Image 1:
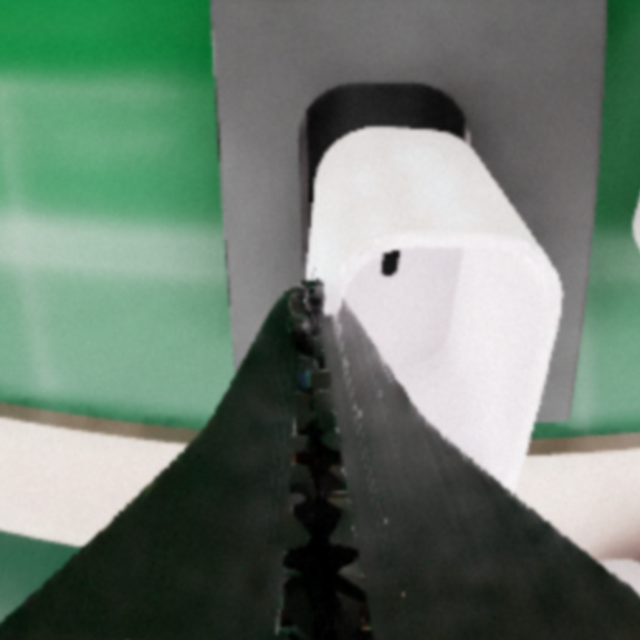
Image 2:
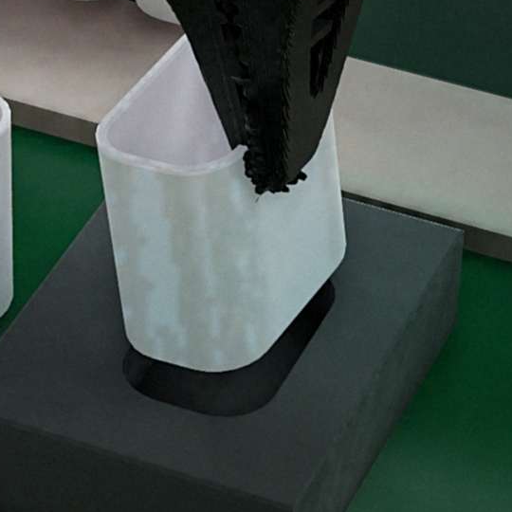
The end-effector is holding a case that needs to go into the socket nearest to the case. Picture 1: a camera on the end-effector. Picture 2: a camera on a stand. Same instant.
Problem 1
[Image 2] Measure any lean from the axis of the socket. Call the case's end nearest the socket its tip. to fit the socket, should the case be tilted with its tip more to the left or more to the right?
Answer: left
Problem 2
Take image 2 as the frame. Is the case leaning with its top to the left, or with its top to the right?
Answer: Top to the left
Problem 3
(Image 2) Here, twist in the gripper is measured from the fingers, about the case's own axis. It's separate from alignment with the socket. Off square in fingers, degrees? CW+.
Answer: +7°
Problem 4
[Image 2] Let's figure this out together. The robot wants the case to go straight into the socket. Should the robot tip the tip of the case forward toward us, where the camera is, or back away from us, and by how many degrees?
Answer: Back away from us, 2 degrees.
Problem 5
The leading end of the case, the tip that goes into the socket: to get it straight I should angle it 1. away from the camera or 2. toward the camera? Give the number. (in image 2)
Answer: 1
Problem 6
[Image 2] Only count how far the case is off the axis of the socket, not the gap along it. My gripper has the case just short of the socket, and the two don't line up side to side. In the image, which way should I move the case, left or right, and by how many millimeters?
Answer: Left, 1.0 mm
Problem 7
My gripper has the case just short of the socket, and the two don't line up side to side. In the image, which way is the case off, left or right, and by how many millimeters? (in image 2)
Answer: Right, 1.0 mm
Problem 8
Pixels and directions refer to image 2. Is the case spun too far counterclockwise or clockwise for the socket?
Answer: Clockwise
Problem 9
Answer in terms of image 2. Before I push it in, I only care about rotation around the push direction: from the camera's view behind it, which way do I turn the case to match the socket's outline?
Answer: Counterclockwise
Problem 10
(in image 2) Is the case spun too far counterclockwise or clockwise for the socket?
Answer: Clockwise
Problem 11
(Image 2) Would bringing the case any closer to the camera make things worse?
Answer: No
